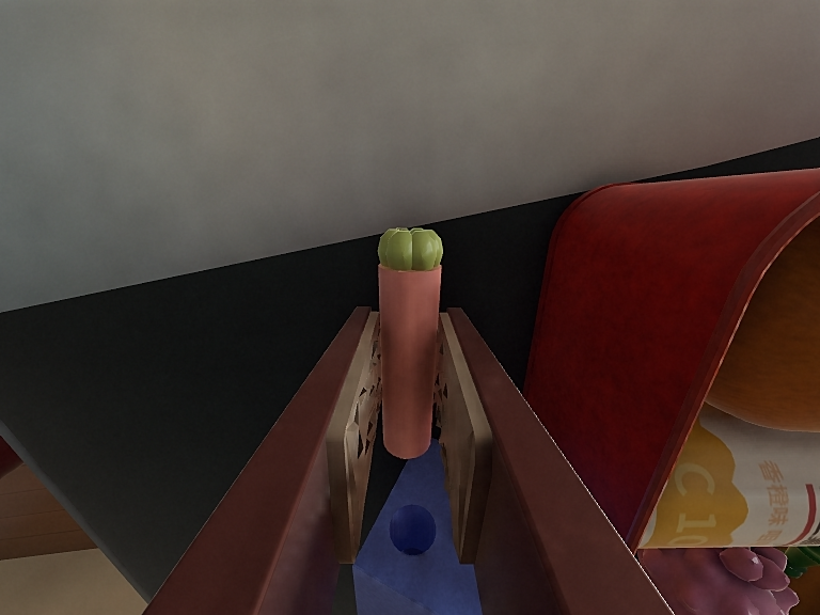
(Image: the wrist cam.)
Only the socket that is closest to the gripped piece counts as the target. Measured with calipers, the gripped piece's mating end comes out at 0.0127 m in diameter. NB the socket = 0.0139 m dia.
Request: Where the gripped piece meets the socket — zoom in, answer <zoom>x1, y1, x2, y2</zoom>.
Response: <zoom>190, 185, 620, 615</zoom>
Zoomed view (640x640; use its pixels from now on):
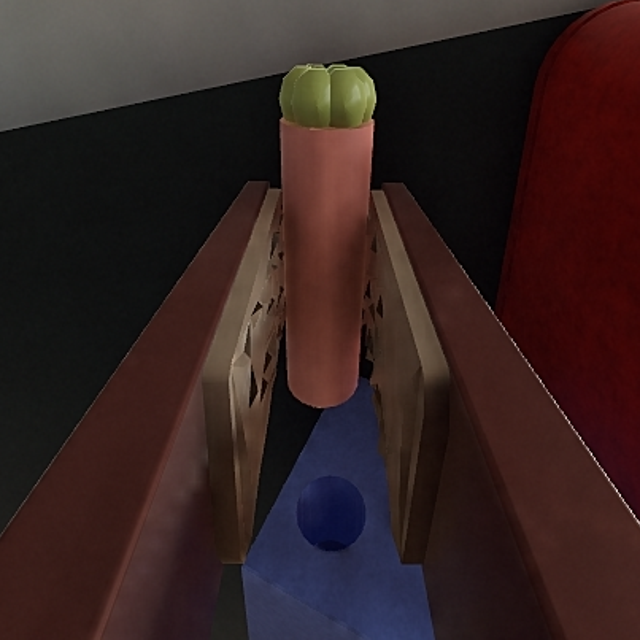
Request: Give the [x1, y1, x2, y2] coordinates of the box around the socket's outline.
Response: [296, 475, 366, 551]
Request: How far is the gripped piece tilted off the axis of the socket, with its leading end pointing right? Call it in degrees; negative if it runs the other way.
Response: -1
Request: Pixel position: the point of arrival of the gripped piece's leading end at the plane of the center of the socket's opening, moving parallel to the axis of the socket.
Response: (322, 500)
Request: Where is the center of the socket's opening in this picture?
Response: (331, 510)
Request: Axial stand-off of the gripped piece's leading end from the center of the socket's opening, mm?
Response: 31.0 mm
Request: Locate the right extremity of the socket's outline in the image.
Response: (366, 510)
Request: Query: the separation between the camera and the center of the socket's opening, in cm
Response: 10.7 cm
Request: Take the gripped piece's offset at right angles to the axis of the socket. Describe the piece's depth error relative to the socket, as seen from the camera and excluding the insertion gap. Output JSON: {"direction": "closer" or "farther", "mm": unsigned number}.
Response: {"direction": "farther", "mm": 1.9}
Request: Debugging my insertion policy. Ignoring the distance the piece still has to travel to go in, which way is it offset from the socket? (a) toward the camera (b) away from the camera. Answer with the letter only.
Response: b
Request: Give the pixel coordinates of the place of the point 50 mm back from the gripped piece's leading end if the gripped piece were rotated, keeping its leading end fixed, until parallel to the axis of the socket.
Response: (323, 105)
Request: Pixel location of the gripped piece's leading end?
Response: (322, 384)
